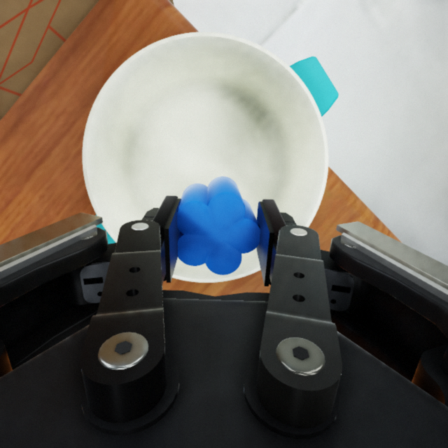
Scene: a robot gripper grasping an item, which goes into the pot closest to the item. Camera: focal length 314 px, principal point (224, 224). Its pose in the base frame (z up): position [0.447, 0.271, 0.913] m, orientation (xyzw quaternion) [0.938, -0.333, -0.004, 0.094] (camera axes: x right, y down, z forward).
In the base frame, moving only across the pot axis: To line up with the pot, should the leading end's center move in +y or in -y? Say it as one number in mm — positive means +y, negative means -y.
+20.5
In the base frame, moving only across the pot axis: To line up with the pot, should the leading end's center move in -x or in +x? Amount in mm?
+x, 12.2 mm
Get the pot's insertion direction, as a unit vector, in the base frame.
[0.00, 0.00, -1.00]
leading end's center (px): (214, 211)
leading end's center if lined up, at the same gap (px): (208, 166)
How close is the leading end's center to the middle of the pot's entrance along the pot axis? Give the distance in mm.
Hard to tell when looking along the axis: about 0 to 11 mm. A look from the side would help.
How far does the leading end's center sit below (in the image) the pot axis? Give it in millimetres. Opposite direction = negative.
+23.7
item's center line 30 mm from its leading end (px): (216, 231)
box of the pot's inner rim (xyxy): [87, 37, 324, 278]
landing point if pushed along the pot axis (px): (214, 209)
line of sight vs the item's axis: 17.1°
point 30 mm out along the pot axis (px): (208, 165)
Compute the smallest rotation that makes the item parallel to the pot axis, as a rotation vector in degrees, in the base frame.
[-7, 6, 0]
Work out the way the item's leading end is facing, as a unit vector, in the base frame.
[0.11, 0.11, -0.99]
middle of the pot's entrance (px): (208, 166)
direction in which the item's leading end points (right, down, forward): [-0.04, -0.33, 0.94]
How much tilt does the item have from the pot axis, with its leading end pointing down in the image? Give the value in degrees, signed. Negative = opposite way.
-9.0
